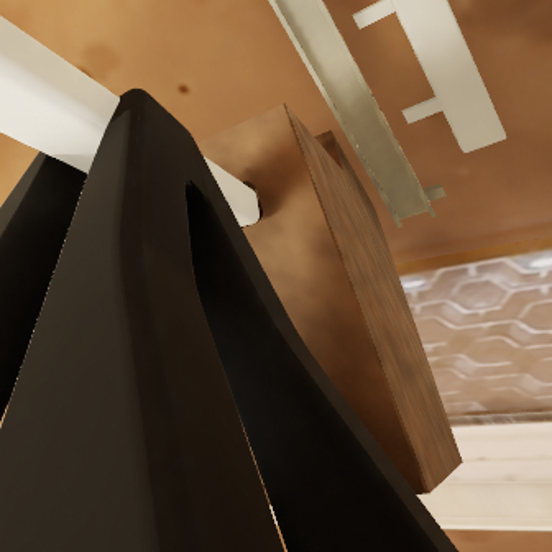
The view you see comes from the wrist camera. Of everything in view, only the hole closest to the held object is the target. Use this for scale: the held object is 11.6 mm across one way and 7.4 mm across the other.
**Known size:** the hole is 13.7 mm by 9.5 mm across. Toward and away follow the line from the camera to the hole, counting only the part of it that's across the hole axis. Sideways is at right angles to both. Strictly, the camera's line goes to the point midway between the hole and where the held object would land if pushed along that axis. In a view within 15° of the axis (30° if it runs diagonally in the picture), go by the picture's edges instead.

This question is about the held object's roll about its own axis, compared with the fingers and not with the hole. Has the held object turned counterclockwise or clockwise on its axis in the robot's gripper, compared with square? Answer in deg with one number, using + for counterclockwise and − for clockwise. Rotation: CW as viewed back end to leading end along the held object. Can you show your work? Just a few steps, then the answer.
Across its leading end, its midline runs from [231, 196] to [236, 229]
Square in the fingers, that would run from [230, 196] to [238, 229]
So it's rolled about 7° clockwise
Final answer: -7

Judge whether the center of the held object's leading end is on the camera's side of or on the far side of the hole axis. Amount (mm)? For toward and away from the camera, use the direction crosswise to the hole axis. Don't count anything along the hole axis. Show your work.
Leading end at [234, 212], hole at [229, 209]
Gap along the axis ≈ 1.4 mm
Pushed straight in, it lands at [237, 214]
Its miss has a component of 9.2 px towards the camera
Scale that way ≈ 4.3 px/mm
Offset = 9.2 / 4.3 = 2.1 mm
Final answer: 2.1 mm to the camera's side

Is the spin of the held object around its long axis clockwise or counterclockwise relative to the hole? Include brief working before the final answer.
Across its leading end, its midline runs from [231, 196] to [236, 229]
Matched to the hole, that would run from [230, 196] to [238, 229]
So it's rolled about 6° clockwise
Final answer: clockwise

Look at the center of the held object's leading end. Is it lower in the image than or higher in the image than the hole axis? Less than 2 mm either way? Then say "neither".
neither

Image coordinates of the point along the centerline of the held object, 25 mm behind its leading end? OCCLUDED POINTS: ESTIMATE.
[170, 175]

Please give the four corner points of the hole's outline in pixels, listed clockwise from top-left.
[197, 200], [253, 177], [265, 219], [205, 240]

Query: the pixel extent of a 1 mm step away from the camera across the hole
4.2

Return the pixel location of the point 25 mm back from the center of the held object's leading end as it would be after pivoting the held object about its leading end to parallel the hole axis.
[170, 174]
